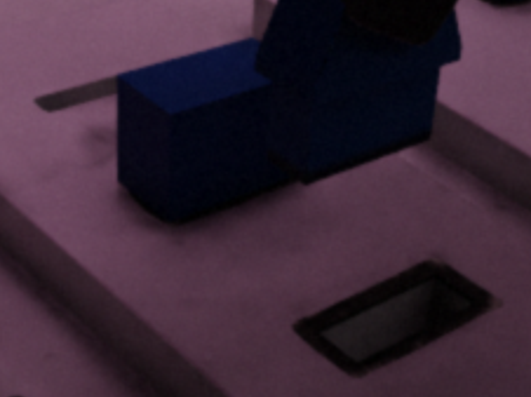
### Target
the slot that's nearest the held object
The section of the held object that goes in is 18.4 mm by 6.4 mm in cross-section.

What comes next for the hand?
Shift the held object 7 mm right. Then push it straight in.
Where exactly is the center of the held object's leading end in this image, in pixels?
(351, 149)
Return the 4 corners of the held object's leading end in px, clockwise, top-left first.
(266, 159), (392, 116), (431, 139), (305, 185)
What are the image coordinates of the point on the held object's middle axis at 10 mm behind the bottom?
(360, 68)
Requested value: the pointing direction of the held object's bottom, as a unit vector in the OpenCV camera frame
[-0.14, 0.87, 0.47]
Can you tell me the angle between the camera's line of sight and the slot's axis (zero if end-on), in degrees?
53°
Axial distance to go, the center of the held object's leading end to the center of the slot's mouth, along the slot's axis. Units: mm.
22 mm
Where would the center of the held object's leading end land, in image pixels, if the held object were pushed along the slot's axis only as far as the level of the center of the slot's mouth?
(336, 308)
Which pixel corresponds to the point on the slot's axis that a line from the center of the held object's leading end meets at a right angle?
(417, 156)
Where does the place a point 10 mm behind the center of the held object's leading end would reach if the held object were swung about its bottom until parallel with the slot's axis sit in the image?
(358, 68)
